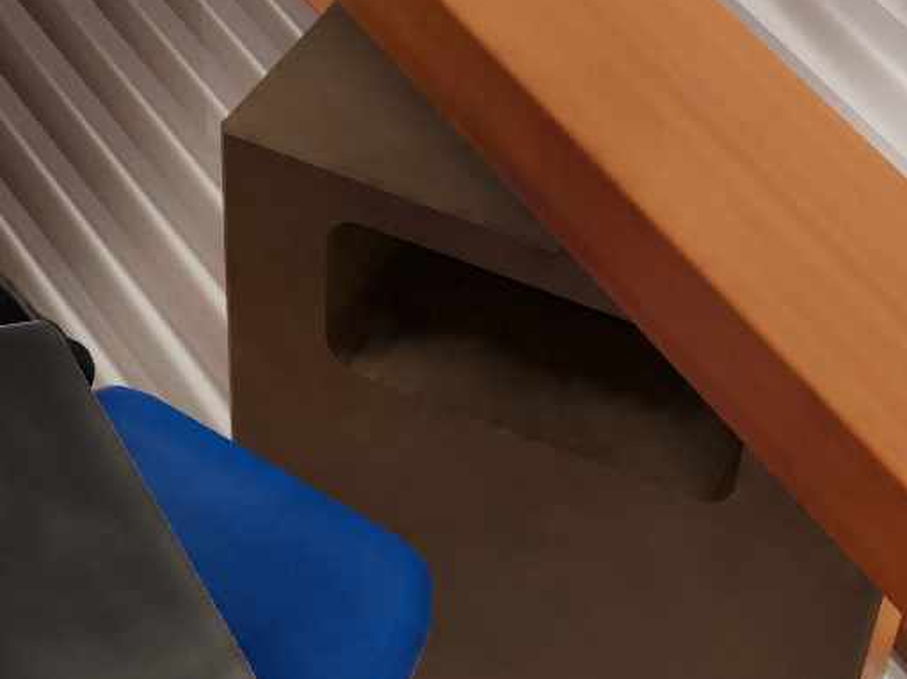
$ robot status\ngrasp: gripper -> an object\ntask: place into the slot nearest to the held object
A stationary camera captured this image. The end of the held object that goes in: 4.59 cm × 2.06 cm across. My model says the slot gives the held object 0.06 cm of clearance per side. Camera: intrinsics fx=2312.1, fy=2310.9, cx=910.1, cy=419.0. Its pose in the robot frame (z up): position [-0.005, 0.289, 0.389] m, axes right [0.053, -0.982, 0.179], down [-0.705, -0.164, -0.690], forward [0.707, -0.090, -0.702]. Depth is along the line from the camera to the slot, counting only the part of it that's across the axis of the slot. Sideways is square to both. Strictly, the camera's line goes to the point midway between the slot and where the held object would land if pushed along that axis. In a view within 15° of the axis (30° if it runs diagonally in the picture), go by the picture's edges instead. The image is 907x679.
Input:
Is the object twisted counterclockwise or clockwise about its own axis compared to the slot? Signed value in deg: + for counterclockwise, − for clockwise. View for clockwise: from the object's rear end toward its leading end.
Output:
-13
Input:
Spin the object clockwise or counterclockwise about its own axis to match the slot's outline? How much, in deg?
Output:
counterclockwise, 13°
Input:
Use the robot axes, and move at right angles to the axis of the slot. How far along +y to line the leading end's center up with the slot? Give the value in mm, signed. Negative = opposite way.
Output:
-15.5
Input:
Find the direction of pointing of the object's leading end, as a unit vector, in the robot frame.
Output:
[0.96, -0.28, -0.04]
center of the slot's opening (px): [533, 365]
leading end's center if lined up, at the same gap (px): [414, 542]
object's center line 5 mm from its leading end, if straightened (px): [236, 548]
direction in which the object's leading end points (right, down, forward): [0.32, -0.61, 0.73]
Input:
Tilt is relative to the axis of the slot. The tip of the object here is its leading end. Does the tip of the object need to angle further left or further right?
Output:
Further left
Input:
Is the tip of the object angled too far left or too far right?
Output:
Too far right
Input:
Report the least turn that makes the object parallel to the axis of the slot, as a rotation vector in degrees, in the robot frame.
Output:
[-1, -2, 2]
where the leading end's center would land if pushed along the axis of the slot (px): [390, 342]
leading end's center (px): [262, 513]
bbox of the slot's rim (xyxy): [325, 211, 758, 513]
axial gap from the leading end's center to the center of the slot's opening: 27.0 mm
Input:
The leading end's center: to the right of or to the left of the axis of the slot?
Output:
left
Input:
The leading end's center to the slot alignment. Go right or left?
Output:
right
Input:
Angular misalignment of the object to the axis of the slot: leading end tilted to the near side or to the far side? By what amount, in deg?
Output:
far side, 1°
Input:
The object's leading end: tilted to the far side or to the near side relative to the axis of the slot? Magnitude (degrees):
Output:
far side, 1°
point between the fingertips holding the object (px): [233, 605]
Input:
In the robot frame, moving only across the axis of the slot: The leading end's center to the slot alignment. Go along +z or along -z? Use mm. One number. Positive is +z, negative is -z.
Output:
4.1
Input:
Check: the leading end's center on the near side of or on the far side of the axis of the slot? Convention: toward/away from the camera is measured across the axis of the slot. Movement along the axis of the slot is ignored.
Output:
far side
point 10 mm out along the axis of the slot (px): [491, 427]
